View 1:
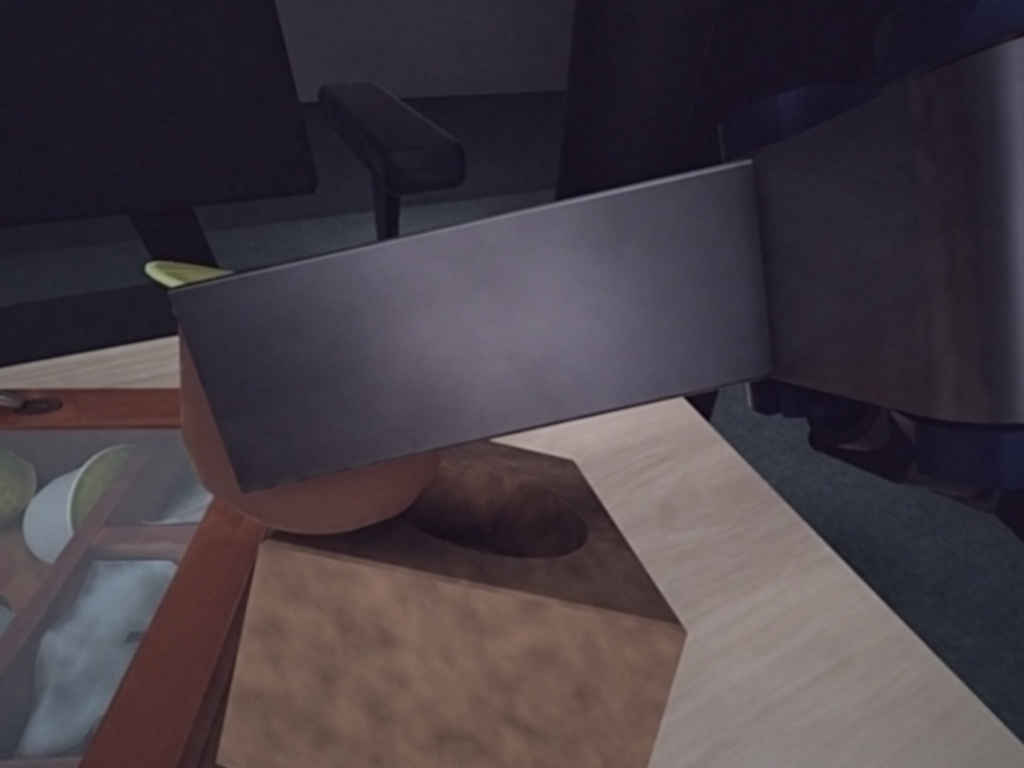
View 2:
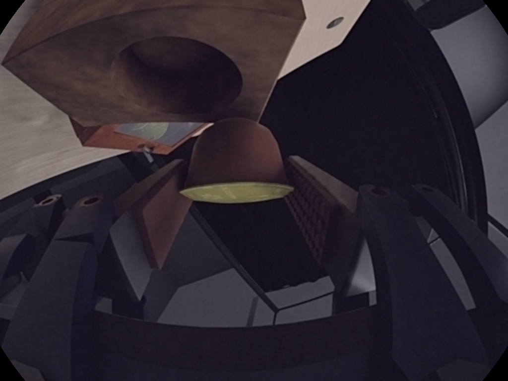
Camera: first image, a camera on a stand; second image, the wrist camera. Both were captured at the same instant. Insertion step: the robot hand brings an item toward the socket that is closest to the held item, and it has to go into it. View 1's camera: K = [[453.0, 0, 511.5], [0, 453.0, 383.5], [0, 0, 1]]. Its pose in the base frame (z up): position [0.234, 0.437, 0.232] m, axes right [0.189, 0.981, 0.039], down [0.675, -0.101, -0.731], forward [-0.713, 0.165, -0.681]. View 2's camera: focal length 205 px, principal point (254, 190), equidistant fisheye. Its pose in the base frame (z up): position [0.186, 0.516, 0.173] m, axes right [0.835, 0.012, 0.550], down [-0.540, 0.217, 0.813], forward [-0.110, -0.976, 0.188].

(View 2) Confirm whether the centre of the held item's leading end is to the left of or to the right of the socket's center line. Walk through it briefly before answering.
Leading end at (235, 126), socket at (174, 85)
Gap along the axis ≈ 2.0 mm
Pushed straight in, it lands at (235, 123)
Its miss has a component of 64.1 px right
Scale that way ≈ 2.34 px/mm
Offset = 64.1 / 2.34 = 27.4 mm
Answer: right
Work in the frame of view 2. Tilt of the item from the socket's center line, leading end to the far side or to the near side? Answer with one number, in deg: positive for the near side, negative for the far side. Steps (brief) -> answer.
If it were straight, the item would be seen about 67° from end-on
It's seen about 63° from end-on
Its rear end leans 67 - 63 = 4° to the near side, so its leading end points to the far side
Answer: -4
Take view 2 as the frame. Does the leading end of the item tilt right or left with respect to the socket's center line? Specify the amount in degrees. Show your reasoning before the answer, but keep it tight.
Leading end at (235, 126)
30 mm back along its center line: (236, 186)
If it were straight, that would be at (233, 187)
The difference has a component of 3.0 px right
At about 2.15 px/mm, that's 3.0 / 2.15 = 1.4 mm
Its rear end leans asin(1.4 / 30) = 3° that way, so its leading end points left
Answer: left, 3°
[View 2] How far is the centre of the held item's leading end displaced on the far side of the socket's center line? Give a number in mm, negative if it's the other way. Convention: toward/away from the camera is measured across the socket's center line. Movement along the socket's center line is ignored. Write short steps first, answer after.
View 2: leading end at (235, 126), socket at (174, 85)
View 1: leading end at (307, 503), socket at (486, 503)
Let g be the gap along the axis, d the offset away from view 2's camera, and s the offset to the right in view 2
s ≈ 27.4 mm
In view 2 it looks 14.6 mm out along the axis: 0.83 g + 0.54 d - 0.12 s = 14.6
In view 1 it looks -30.3 mm across the axis (right is positive): -1.0 d - 0.02 s = -30.3
Solving: g = 2.2 mm, d = 29.8 mm
Answer: 29.8
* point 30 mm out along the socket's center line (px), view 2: (162, 165)
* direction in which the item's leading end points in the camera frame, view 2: [-0.04, -0.99, 0.15]
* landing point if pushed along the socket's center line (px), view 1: (305, 514)
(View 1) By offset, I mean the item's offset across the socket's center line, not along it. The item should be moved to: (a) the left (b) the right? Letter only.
b
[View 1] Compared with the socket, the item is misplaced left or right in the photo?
Left
